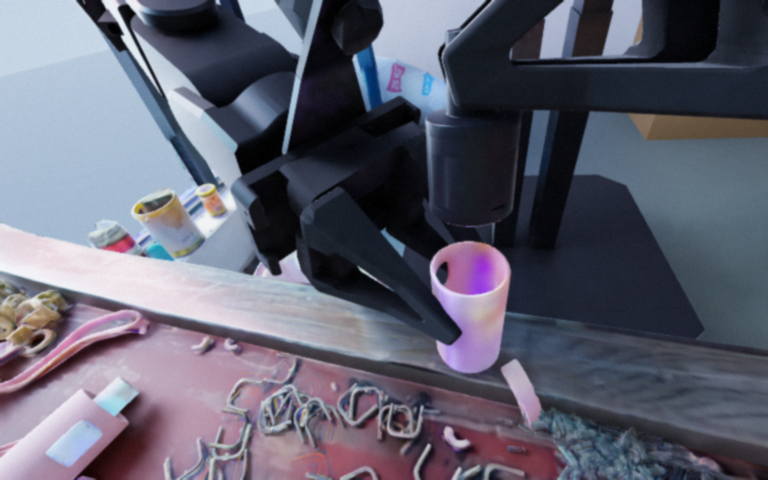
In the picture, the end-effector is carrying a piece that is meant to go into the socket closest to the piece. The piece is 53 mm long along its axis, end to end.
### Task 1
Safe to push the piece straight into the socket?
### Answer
Not yet. Tilt the piece's upper end 10° towards the camera, pivoting on its bottom. Move the piece 0.0006 m towards the camera. Then push it straight in.
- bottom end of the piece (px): [470, 207]
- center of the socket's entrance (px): [469, 266]
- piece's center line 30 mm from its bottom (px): [471, 117]
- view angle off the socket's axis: 43°
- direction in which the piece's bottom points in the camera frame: [0.12, 0.84, 0.52]
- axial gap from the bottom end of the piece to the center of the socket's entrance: 0.0288 m
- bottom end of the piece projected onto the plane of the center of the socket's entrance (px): [468, 265]
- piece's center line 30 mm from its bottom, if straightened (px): [471, 123]
